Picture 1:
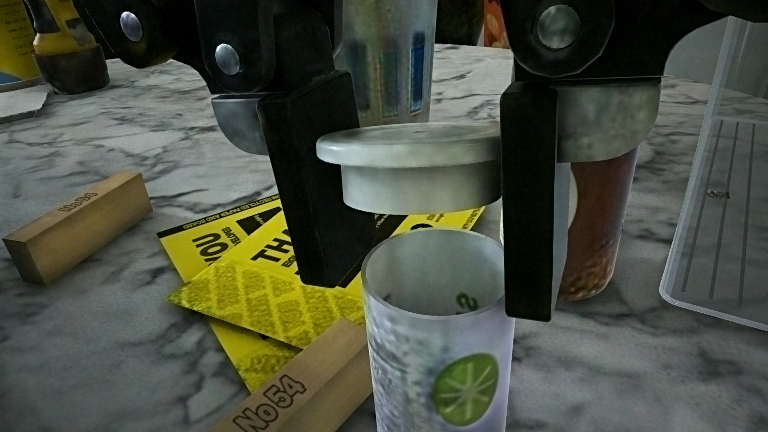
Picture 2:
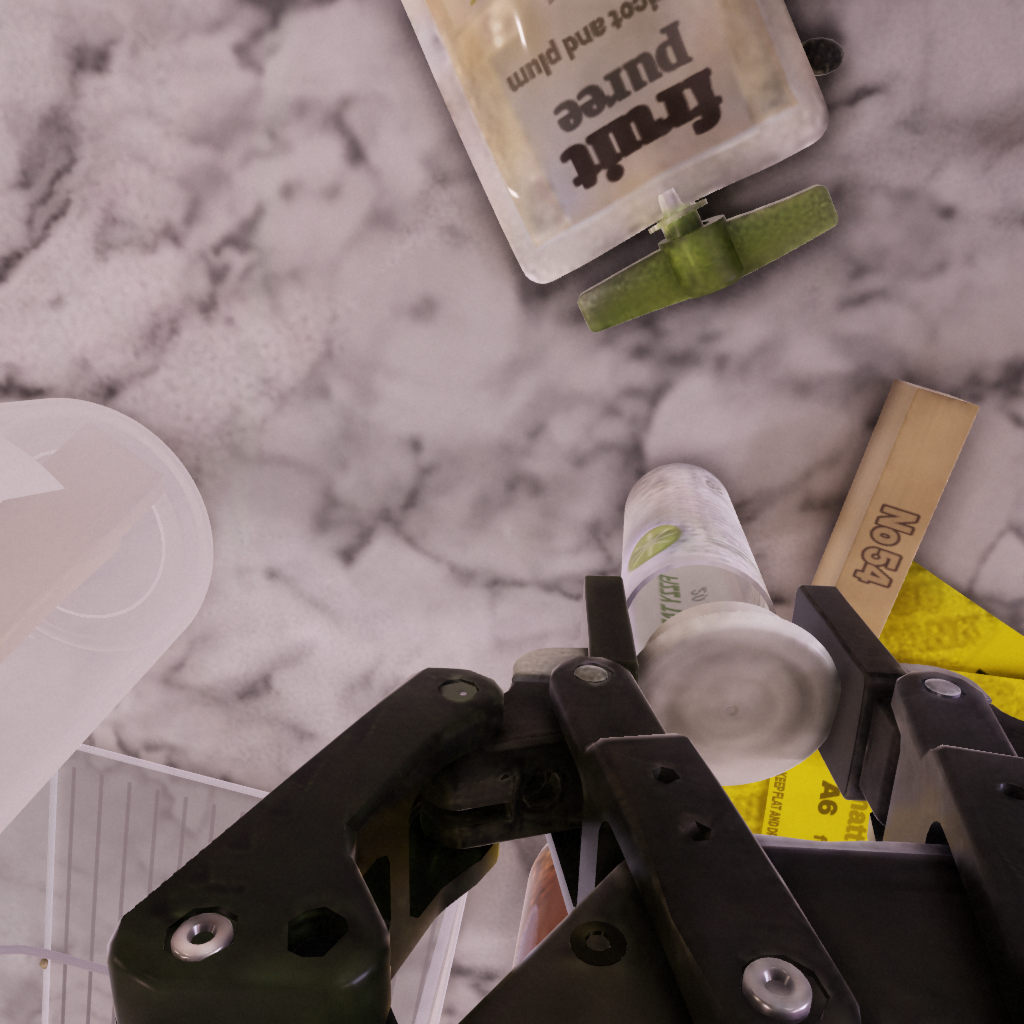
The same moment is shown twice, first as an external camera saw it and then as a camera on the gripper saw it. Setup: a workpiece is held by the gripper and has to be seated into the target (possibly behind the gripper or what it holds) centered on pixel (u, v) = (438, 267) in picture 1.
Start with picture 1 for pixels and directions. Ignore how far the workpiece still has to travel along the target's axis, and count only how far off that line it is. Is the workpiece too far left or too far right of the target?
left
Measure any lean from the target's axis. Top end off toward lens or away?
away
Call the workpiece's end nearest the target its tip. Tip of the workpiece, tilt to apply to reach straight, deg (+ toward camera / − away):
-15°
